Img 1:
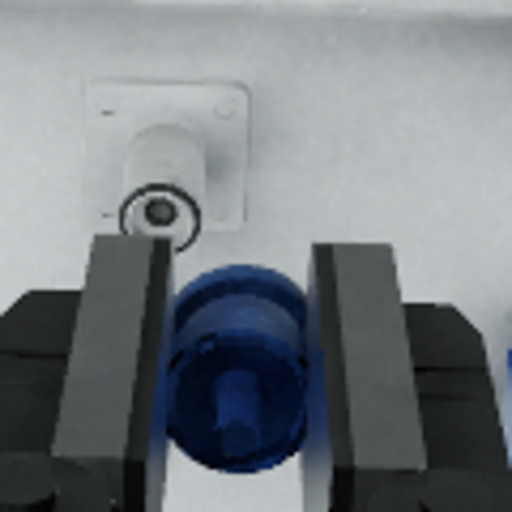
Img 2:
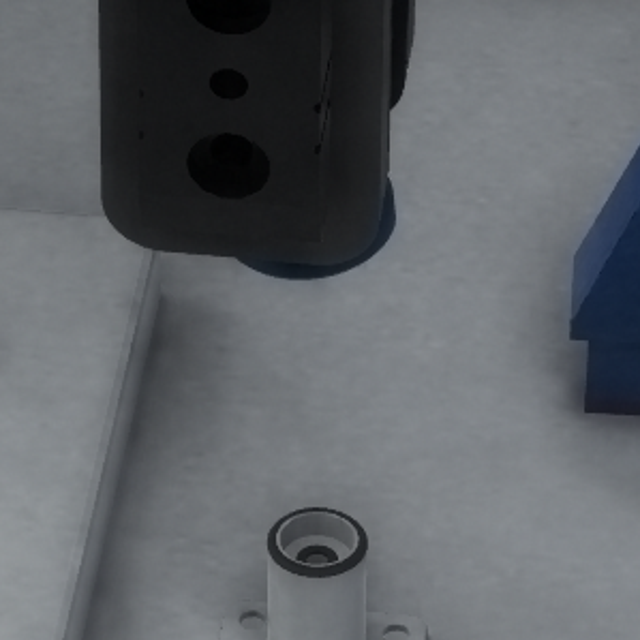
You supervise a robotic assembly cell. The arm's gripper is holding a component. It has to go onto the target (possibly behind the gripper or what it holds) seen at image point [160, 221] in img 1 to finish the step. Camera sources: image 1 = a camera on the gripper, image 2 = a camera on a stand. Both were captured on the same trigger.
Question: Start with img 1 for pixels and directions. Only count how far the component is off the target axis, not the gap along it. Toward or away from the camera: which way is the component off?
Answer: Toward the camera
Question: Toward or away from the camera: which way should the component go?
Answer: Away from the camera
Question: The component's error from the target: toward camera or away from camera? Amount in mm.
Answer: Toward camera, 2.3 mm.
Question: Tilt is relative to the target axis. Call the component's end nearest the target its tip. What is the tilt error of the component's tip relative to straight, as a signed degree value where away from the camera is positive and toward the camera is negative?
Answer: +8°
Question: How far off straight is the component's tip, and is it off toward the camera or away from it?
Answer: 8°, away from the camera
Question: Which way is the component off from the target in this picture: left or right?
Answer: right
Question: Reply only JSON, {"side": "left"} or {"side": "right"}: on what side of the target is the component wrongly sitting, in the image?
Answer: {"side": "right"}
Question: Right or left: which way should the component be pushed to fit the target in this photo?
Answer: It should be pushed to the left.
